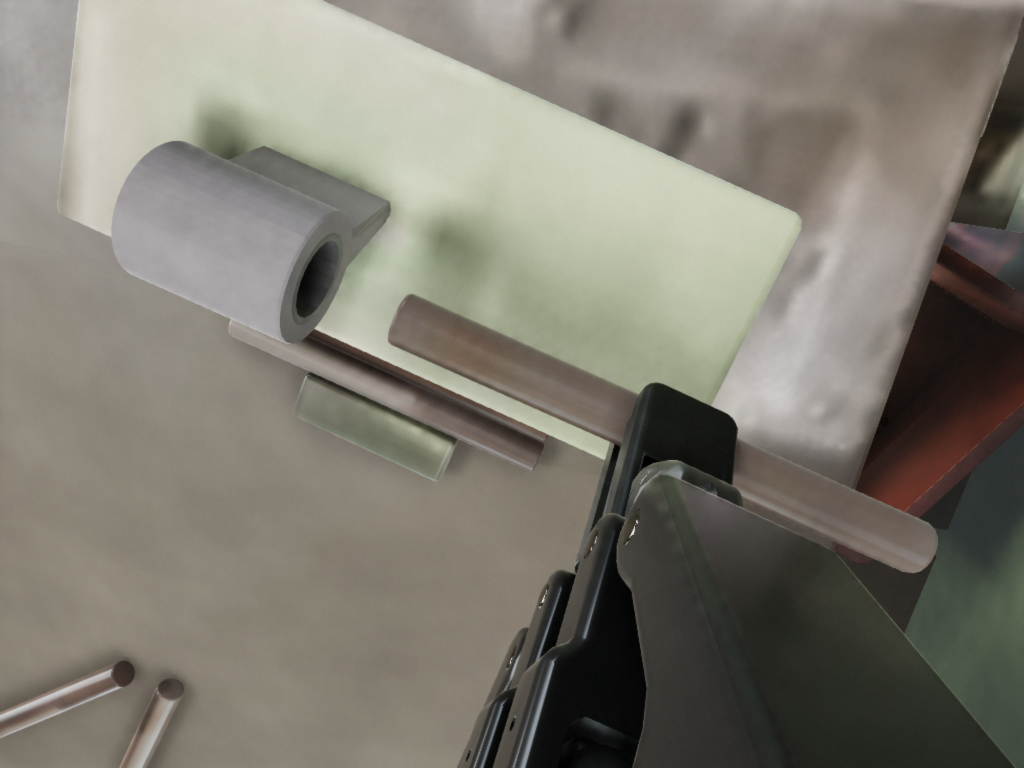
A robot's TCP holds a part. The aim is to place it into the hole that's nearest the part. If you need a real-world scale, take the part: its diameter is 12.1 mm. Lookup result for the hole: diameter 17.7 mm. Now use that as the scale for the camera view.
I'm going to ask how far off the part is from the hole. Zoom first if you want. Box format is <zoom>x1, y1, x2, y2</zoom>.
<zoom>200, 140, 560, 500</zoom>
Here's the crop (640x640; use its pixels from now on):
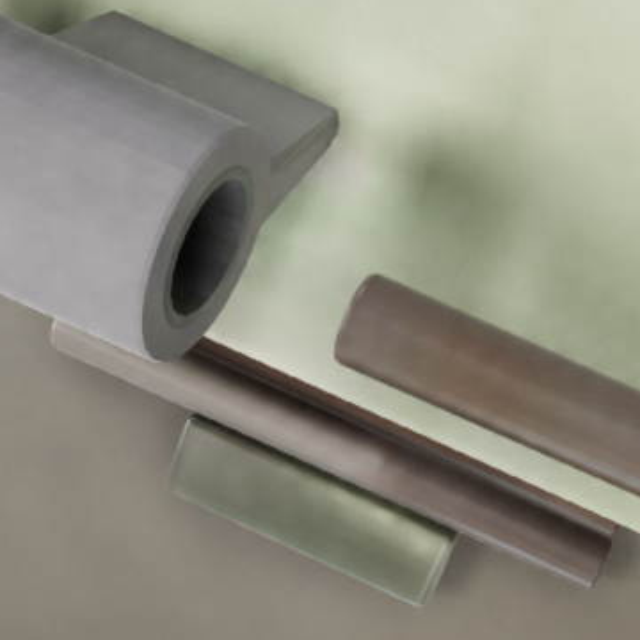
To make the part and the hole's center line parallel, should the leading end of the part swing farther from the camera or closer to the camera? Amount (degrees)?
1 deg farther
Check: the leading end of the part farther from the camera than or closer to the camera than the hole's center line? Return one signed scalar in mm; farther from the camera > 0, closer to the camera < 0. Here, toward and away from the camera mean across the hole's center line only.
2
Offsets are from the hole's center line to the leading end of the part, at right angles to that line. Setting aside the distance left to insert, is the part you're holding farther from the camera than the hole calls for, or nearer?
Farther
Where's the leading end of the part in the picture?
(352, 315)
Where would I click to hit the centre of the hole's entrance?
(210, 248)
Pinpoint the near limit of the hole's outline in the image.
(184, 236)
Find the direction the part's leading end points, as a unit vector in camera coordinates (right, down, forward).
[-0.91, -0.41, -0.02]
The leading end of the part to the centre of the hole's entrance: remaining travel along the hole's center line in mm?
18 mm
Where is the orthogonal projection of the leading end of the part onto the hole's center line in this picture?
(349, 310)
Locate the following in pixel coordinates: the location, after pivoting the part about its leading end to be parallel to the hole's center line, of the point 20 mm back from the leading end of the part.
(501, 381)
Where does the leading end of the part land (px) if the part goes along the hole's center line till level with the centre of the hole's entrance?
(214, 254)
